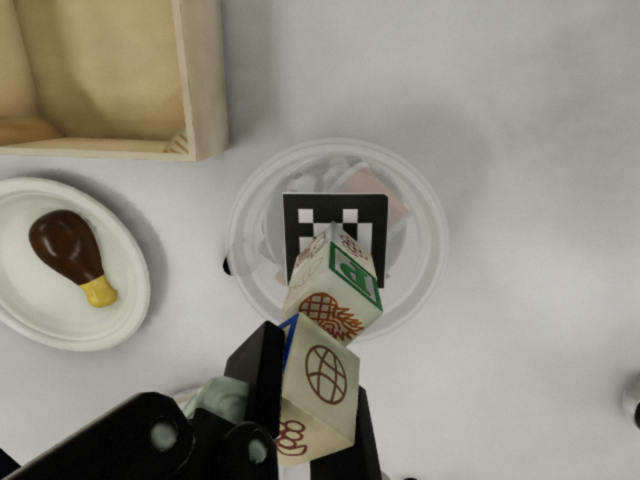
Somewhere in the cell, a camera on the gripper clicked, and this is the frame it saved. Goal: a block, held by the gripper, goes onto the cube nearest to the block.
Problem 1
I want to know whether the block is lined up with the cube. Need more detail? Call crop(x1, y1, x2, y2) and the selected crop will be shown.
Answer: crop(190, 210, 460, 480)
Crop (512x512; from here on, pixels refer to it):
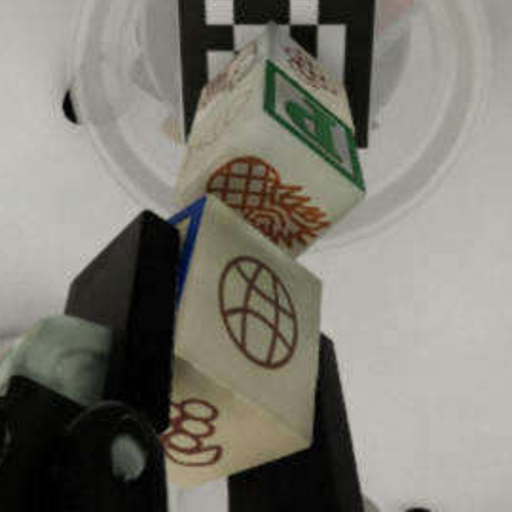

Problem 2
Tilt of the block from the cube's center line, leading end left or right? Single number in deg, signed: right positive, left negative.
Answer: 4

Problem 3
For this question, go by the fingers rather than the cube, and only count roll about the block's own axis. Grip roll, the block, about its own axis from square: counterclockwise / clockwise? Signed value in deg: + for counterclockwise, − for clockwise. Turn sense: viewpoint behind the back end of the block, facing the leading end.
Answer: -3

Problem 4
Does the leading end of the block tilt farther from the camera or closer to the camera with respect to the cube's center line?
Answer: Closer

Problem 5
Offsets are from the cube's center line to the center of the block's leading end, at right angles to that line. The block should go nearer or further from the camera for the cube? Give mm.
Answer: Nearer, 5.1 mm.

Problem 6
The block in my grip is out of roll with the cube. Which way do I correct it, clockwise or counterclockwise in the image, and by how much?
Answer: Counterclockwise, by 5°.

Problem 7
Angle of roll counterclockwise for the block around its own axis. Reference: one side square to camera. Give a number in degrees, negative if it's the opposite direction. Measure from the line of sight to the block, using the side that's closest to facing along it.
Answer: -35

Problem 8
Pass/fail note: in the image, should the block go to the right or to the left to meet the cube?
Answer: To the right

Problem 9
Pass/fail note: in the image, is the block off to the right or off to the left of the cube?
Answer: Off to the left
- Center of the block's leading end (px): (213, 268)
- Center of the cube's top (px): (268, 199)
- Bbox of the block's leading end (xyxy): [105, 189, 325, 334]
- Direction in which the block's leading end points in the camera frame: [0.14, -0.56, 0.82]
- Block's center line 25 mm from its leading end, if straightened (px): (197, 376)
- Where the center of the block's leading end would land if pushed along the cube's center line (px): (220, 216)
